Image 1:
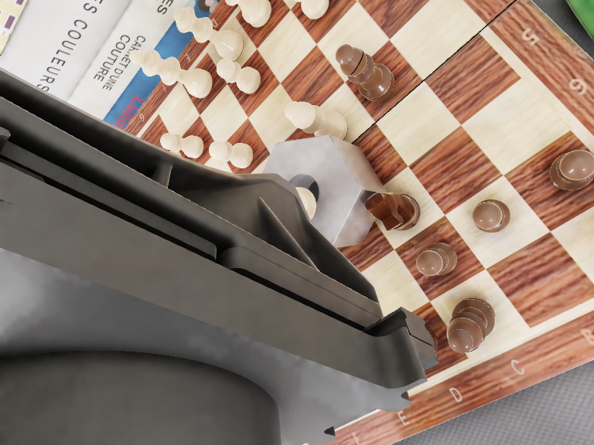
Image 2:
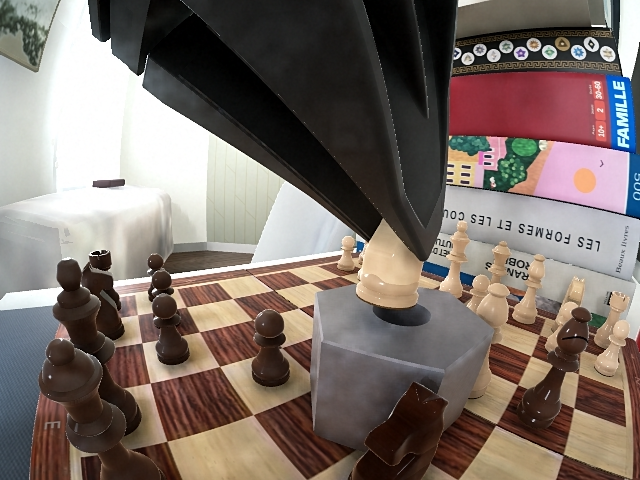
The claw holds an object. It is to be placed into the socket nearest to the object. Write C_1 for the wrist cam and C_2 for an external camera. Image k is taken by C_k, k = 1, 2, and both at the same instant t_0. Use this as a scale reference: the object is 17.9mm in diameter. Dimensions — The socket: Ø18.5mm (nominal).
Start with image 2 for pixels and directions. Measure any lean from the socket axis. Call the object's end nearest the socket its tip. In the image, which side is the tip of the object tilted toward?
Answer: Left
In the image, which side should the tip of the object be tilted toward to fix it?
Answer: Right
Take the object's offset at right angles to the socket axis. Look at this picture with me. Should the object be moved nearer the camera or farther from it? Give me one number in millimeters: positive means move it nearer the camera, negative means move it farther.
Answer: -4.9 mm
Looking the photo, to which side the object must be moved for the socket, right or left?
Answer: Right
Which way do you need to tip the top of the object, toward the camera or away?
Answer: toward
